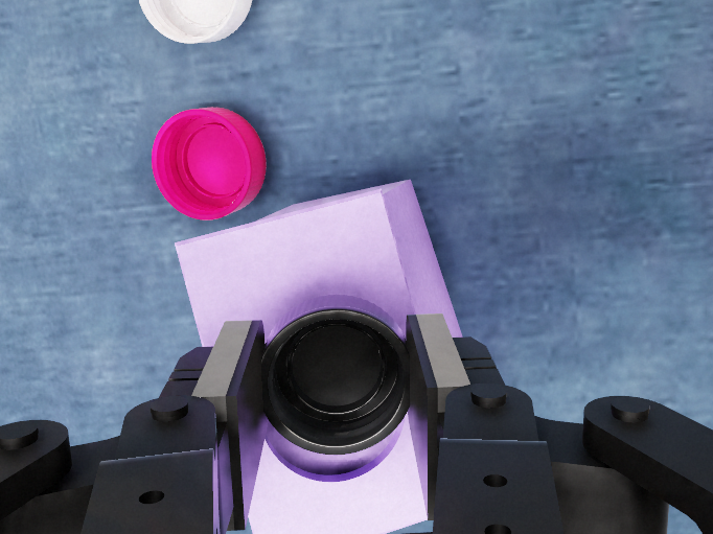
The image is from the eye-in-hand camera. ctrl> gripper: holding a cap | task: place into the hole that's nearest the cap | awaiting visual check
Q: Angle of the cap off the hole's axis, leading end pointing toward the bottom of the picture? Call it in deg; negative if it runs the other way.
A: -16.8
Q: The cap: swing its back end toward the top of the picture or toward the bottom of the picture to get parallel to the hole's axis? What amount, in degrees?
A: 16.8 degrees up
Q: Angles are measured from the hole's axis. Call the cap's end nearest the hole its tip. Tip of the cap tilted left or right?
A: Right
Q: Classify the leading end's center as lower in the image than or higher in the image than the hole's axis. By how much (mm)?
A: 9.6 mm higher
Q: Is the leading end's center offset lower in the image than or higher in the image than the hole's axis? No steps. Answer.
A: higher
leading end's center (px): (336, 362)
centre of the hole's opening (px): (333, 407)
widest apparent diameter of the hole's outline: 150 px
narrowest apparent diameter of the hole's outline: 145 px
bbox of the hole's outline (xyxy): [259, 333, 405, 481]
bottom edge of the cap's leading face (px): (336, 430)
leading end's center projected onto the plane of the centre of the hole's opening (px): (334, 360)
